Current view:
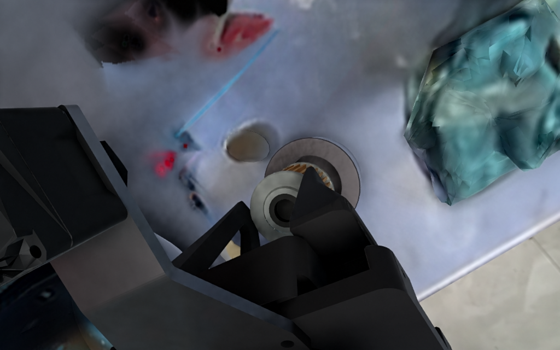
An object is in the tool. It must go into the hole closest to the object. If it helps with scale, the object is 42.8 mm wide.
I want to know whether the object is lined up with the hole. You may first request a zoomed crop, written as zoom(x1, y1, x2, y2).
zoom(250, 120, 370, 240)
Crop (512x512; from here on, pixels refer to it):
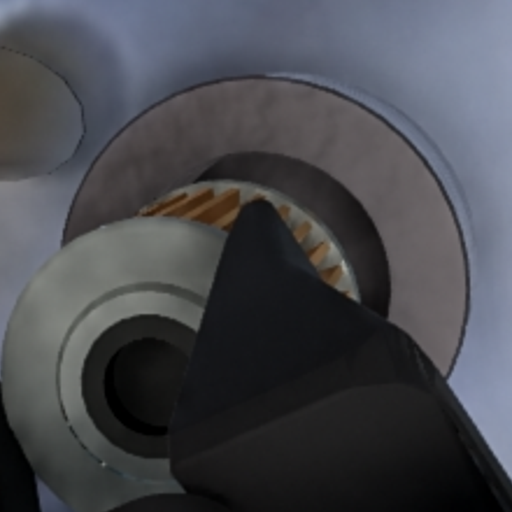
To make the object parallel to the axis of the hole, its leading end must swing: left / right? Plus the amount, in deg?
right, 1°
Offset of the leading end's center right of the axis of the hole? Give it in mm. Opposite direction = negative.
-3.4
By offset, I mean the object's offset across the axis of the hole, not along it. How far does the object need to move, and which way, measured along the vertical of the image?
3.5 mm toward the top
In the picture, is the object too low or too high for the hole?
It's too low in the picture.
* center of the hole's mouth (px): [255, 285]
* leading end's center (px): [227, 311]
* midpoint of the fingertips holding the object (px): [126, 310]
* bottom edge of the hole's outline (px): [253, 416]
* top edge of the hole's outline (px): [256, 151]
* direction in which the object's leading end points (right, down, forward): [0.26, -0.14, 0.95]
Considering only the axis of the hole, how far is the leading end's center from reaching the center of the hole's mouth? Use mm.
Hard to tell from nearly end-on: probably 0 to 10 mm. A look from the side would settle it.
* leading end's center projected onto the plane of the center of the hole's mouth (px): [234, 305]
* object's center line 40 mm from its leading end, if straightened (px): [165, 362]
